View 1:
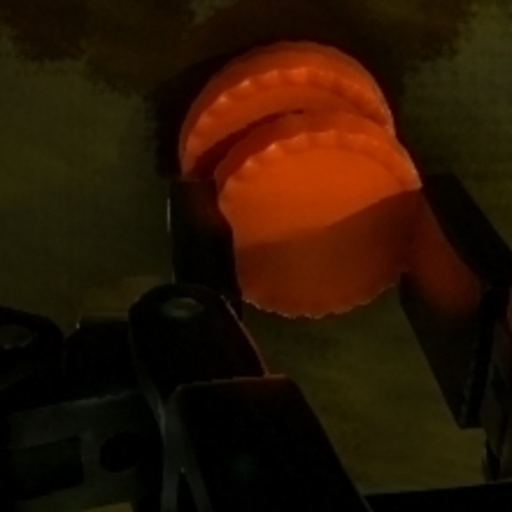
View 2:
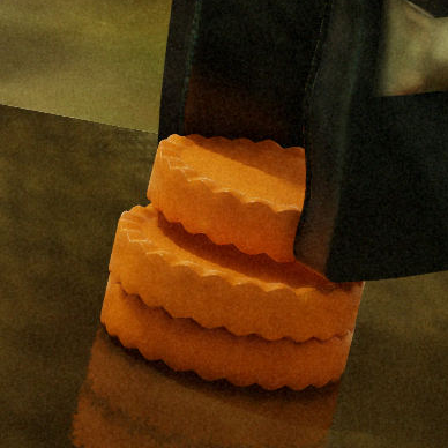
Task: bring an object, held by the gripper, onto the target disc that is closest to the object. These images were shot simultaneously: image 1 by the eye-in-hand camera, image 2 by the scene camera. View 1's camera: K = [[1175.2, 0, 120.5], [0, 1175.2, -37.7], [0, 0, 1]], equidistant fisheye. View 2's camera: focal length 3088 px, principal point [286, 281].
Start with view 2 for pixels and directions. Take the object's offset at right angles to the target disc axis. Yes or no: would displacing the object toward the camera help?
Yes

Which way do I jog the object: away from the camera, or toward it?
toward

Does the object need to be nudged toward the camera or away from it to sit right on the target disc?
Toward it

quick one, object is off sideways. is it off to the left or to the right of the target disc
to the right

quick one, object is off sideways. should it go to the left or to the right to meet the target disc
to the left
